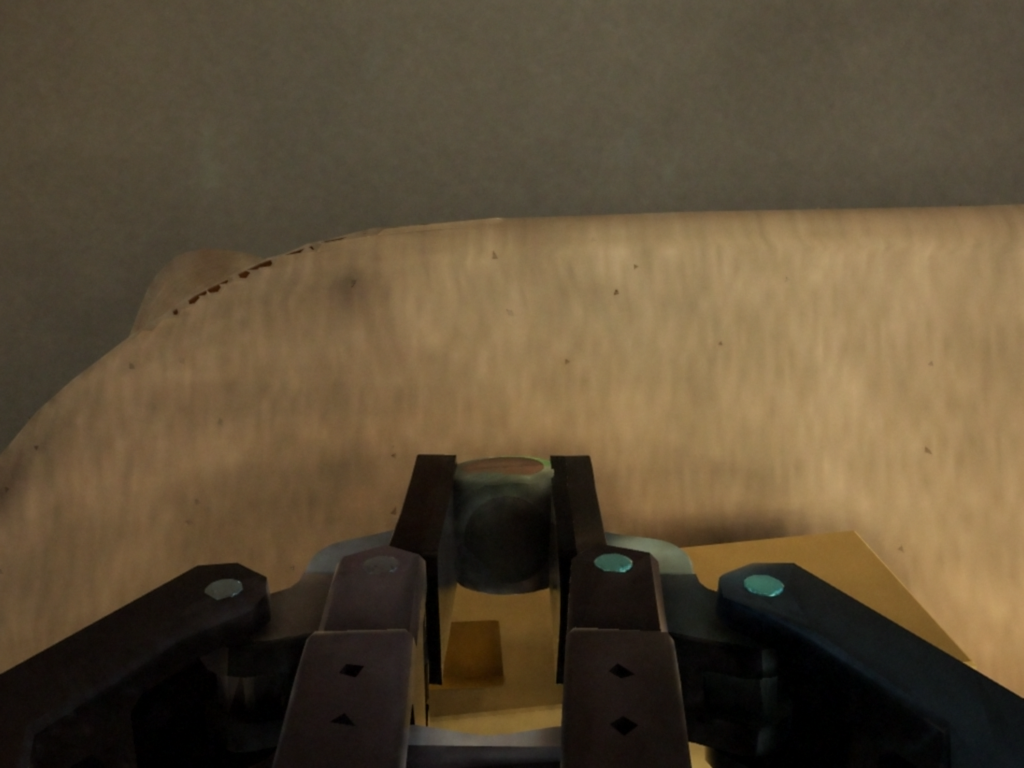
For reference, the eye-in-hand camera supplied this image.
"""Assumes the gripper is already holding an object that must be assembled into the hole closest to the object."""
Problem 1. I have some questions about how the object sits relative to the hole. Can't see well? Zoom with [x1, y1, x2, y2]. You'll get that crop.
[290, 228, 830, 768]
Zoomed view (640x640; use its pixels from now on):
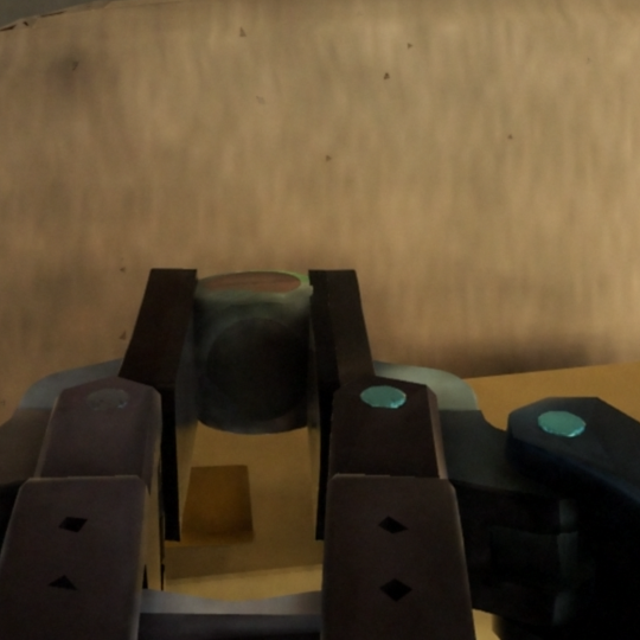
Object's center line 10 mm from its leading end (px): (254, 345)
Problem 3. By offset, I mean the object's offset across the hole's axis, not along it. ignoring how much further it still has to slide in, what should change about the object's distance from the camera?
make it farther
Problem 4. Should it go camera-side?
No.
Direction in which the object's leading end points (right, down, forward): [0.09, 0.98, 0.18]
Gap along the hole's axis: 14.3 mm
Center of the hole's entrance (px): (175, 504)
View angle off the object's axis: 70°
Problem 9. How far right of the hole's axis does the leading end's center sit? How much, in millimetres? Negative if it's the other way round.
13.5
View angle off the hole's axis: 62°
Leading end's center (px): (260, 413)
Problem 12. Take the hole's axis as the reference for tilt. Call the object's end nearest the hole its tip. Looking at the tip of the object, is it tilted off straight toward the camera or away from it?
Toward
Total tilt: 5°
